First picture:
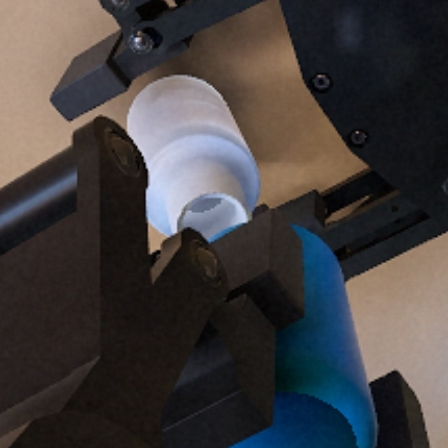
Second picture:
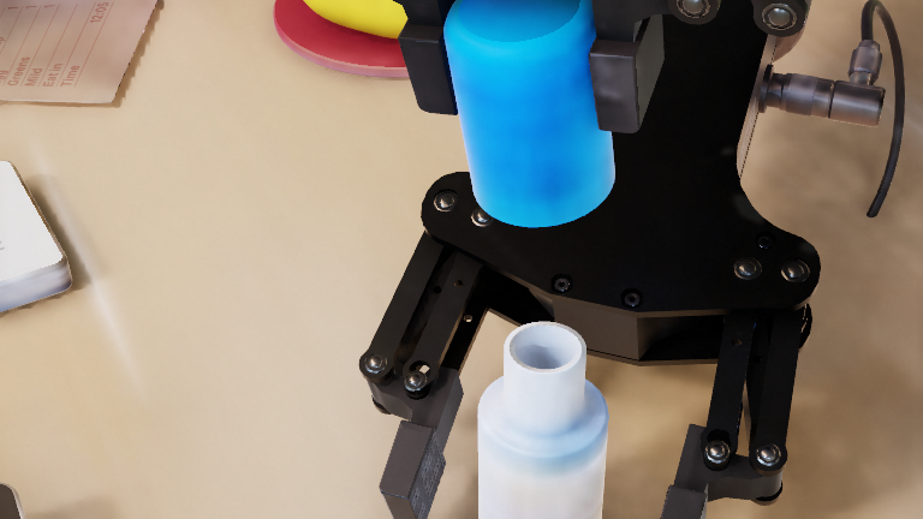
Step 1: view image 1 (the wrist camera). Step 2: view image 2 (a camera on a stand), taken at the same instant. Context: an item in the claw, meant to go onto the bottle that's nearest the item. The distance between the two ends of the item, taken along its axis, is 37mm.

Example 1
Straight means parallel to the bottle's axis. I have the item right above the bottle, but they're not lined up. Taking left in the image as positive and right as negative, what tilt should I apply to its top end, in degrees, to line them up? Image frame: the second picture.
-7.3°
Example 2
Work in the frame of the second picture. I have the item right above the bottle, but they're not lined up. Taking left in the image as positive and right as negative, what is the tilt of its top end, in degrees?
7.3°
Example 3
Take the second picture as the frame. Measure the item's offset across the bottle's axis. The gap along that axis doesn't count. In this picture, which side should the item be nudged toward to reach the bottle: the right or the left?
It should be nudged toward the right.
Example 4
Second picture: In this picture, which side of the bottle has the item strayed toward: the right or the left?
It has strayed toward the left.
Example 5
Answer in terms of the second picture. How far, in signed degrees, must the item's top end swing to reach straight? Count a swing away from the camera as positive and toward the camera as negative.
+6.1°
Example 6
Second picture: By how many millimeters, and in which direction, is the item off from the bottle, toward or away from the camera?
6 mm away from the camera
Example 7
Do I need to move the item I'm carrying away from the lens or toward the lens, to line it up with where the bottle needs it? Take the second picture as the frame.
I need to move it toward the lens.
